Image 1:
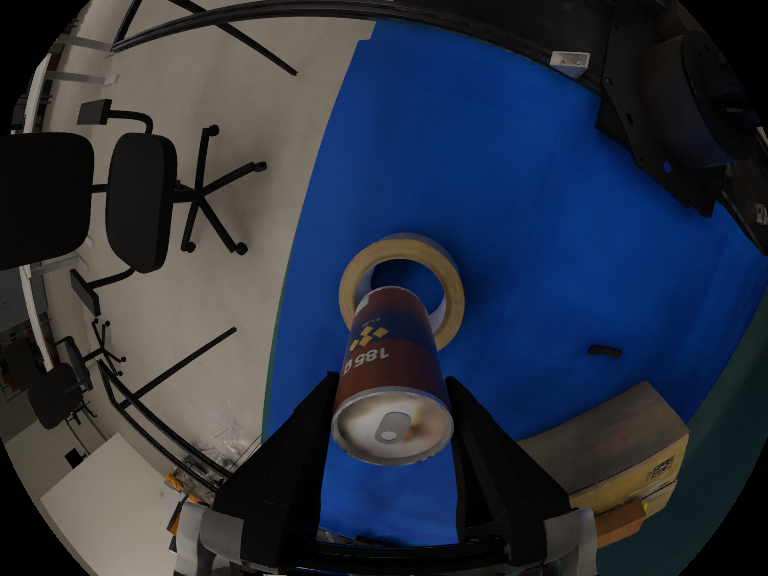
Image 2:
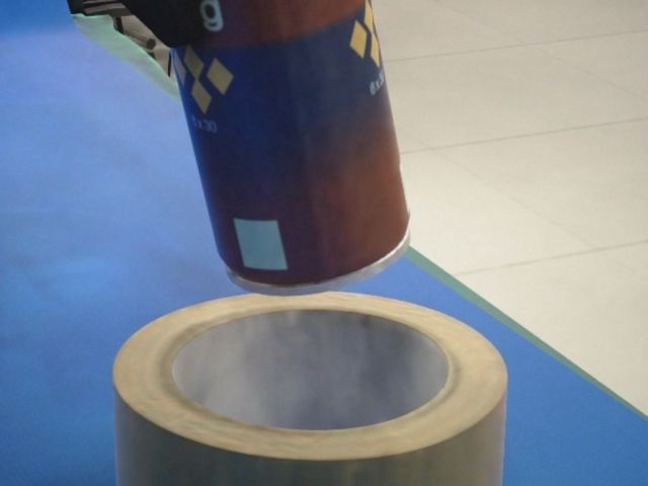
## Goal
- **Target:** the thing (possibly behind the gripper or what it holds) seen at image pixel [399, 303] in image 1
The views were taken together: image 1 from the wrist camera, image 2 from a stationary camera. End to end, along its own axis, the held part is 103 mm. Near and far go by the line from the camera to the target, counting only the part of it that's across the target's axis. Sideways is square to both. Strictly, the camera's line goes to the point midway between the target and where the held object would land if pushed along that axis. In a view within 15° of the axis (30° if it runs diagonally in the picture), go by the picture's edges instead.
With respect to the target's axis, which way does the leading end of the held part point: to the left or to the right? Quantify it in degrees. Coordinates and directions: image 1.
left, 12°
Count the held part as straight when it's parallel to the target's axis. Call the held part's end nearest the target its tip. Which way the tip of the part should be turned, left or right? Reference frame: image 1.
It should be turned to the right.
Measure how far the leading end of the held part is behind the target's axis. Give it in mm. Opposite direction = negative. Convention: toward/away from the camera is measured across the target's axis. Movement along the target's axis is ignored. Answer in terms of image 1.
-0.5
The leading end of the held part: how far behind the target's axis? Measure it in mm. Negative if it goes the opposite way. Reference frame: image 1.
-0.5
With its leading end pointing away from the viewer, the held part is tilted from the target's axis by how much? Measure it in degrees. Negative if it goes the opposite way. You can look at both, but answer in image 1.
-1
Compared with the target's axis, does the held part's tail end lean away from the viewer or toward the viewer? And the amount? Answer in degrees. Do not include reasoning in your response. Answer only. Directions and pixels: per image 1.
away, 1°
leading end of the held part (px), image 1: (391, 318)
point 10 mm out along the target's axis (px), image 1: (397, 307)
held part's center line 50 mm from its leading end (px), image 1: (391, 360)
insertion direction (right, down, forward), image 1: [0.21, -0.28, 0.94]
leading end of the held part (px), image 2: (317, 251)
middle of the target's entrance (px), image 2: (313, 365)
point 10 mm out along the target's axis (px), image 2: (313, 332)
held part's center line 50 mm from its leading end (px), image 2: (281, 78)
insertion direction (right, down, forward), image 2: [-0.02, 0.93, 0.37]
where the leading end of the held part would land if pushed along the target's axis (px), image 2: (315, 366)
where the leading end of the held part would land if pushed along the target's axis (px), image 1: (398, 302)
